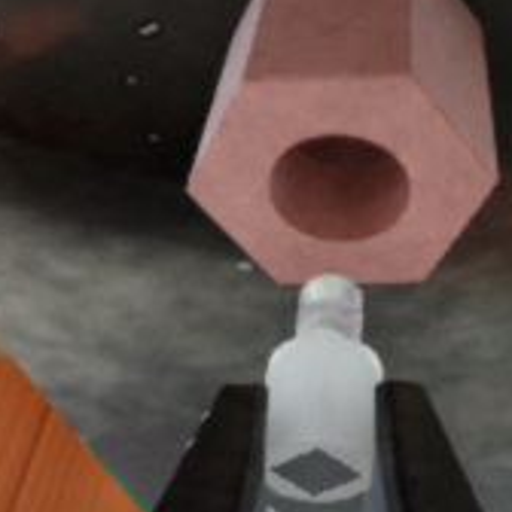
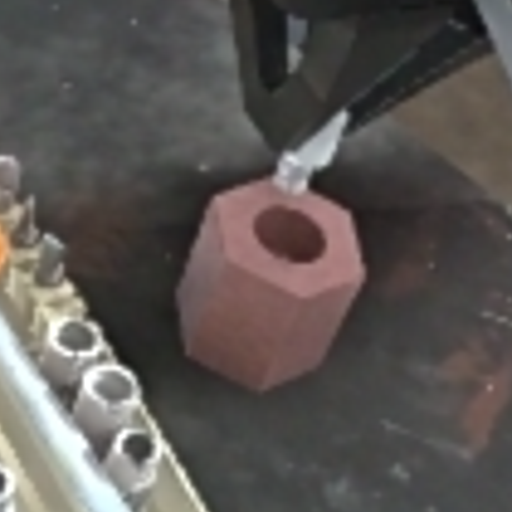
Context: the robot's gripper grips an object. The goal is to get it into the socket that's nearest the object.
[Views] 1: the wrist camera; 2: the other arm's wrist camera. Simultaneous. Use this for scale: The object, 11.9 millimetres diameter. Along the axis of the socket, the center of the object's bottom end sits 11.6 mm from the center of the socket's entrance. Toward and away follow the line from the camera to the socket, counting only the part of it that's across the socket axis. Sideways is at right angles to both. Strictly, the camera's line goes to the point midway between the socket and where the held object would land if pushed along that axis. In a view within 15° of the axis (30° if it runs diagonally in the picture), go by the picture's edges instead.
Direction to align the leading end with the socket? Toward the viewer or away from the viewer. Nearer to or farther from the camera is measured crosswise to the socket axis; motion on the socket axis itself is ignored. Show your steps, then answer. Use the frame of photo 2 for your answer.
Photo 2: leading end at (289, 182), socket at (289, 234)
Photo 1: leading end at (331, 294), socket at (339, 190)
Let g be the gap along the axis, d the offset away from photo 2's camera, and s the offset to the right in photo 2
s ≈ -4.6 mm
In photo 2 it looks 10.9 mm out along the axis: 0.72 g + 0.7 d + 0.01 s = 10.9
In photo 1 it looks 0.5 mm across the axis (right is positive): -0.72 d - 0.7 s = 0.5
Solving: g = 11.5 mm, d = 3.8 mm
So: toward
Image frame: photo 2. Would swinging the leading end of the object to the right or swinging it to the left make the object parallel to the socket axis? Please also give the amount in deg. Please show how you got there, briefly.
Leading end at (289, 182)
10 mm back along its center line: (302, 152)
If it were straight, that would be at (302, 151)
The difference has a component of 0.3 px to the left
At about 4.74 px/mm, that's 0.3 / 4.74 = 0.1 mm
Its tail end leans asin(0.1 / 10) = 1° that way, so its leading end points to the right
So: 1° left
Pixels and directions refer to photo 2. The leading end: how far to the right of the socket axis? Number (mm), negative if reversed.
-4.6
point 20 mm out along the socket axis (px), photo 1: (325, 313)
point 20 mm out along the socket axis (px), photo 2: (315, 176)
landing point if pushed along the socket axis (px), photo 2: (275, 215)
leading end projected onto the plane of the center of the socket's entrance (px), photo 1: (339, 227)
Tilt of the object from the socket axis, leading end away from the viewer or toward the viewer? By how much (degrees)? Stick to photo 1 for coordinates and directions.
1° away
